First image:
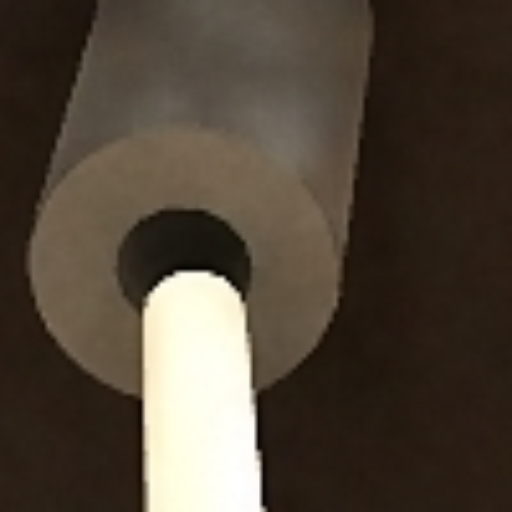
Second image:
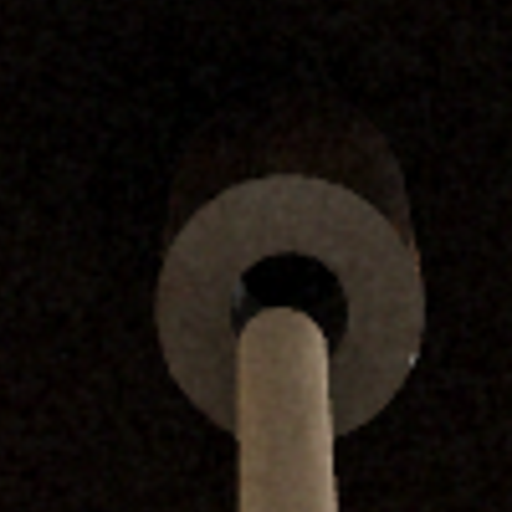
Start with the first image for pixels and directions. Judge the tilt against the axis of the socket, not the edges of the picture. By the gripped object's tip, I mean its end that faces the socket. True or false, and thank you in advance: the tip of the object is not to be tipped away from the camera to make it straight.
True
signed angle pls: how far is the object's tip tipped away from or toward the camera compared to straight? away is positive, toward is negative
+6°
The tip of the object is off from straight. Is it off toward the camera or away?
away
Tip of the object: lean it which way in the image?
Right
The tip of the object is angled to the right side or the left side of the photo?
It is angled to the left side.
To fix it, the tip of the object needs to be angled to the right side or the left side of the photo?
It needs to be angled to the right side.
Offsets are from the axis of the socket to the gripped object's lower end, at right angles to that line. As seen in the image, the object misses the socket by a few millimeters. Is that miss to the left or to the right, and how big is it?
To the right, 2 mm
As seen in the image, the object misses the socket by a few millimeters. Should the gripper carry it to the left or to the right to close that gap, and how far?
To the left, 2 mm
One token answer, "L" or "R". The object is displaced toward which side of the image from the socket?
R
